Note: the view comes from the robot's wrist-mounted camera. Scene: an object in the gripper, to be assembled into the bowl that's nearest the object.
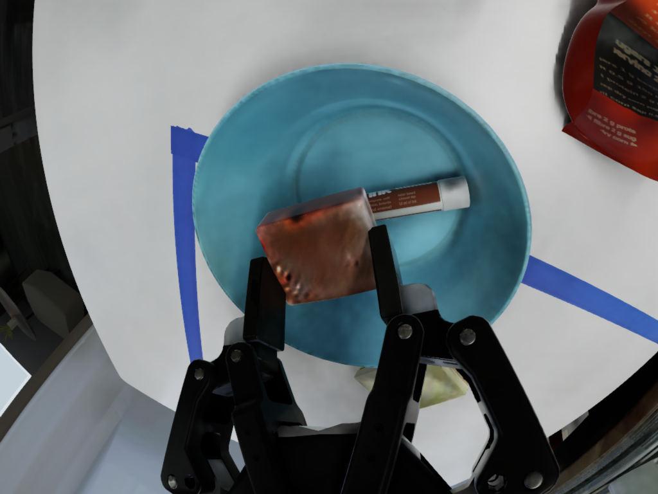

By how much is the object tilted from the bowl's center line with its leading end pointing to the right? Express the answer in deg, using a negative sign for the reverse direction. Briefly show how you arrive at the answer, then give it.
Leading end at [325, 241]
10 mm back along its center line: [321, 254]
If it were straight, that would be at [319, 253]
The difference has a component of 2.4 px to the right
At about 2.33 px/mm, that's 2.4 / 2.33 = 1.0 mm
Its tail end leans asin(1.0 / 10) = 6° that way, so its leading end points to the left
Answer: -6

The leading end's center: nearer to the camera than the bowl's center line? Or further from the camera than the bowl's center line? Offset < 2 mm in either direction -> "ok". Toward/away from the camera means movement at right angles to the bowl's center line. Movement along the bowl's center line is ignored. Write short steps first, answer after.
Leading end at [325, 241], bowl at [348, 257]
Gap along the axis ≈ 6.3 mm
Pushed straight in, it lands at [328, 234]
Its miss has a component of 13.6 px nearer to the camera
Scale that way ≈ 1.7 px/mm
Offset = 13.6 / 1.7 = 8.0 mm
Answer: Nearer

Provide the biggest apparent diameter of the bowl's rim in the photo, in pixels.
336 px

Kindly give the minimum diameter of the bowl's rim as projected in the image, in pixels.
288 px

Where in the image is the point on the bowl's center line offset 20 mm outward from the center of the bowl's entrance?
[338, 283]

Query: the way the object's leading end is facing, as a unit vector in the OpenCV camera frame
[0.15, -0.56, 0.81]

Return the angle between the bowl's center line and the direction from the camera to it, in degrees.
37°

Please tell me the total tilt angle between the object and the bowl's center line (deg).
6°
